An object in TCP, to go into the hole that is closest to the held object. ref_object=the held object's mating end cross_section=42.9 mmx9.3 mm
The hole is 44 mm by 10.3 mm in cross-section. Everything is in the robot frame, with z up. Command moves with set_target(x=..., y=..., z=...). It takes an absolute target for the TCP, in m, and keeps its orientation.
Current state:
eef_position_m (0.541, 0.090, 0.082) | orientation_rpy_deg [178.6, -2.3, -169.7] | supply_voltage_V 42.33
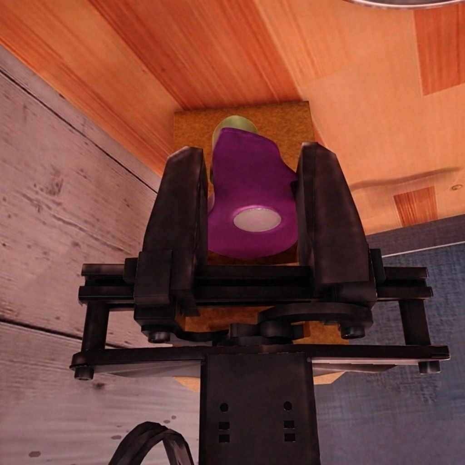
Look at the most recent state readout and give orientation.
[178.6, -2.3, -169.7]
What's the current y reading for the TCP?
0.090 m
